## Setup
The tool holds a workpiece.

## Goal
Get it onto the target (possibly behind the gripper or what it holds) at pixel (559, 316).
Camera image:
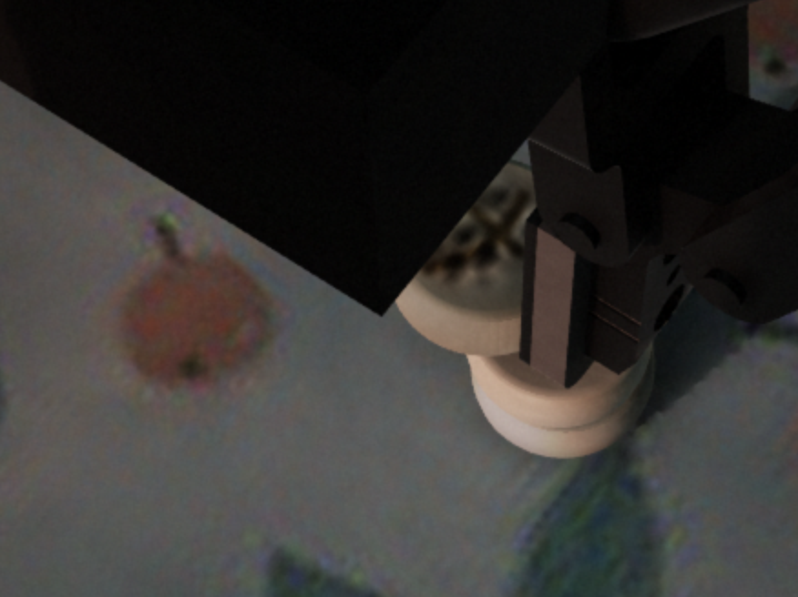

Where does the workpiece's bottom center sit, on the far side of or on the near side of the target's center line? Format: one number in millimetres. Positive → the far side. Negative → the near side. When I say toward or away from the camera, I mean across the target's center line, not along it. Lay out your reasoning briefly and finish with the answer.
Bottom at (484, 275), target at (559, 316)
Gap along the axis ≈ 14.3 mm
Pushed straight on, it lands at (484, 325)
Its miss has a component of 12.5 px to the near side
Scale that way ≈ 6.91 px/mm
Offset = 12.5 / 6.91 = 1.8 mm
Answer: -1.8
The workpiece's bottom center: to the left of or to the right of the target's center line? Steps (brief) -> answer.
Bottom at (484, 275), target at (559, 316)
Gap along the axis ≈ 14.3 mm
Pushed straight on, it lands at (484, 325)
Its miss has a component of 75.2 px left
Scale that way ≈ 7.69 px/mm
Offset = 75.2 / 7.69 = 9.8 mm
Answer: left
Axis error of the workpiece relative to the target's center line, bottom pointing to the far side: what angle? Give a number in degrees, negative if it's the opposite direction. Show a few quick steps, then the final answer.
If it were straight, the workpiece would be seen about 27° from end-on
It's seen about 30° from end-on
Its upper end leans 30 - 27 = 3° to the far side, so its bottom points to the near side
Answer: -3
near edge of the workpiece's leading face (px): (480, 360)
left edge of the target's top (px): (467, 312)
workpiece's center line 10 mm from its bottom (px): (486, 235)
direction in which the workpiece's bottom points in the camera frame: [-0.03, 0.47, 0.88]
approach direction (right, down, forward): [-0.02, 0.42, 0.91]
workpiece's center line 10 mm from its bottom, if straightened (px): (485, 238)
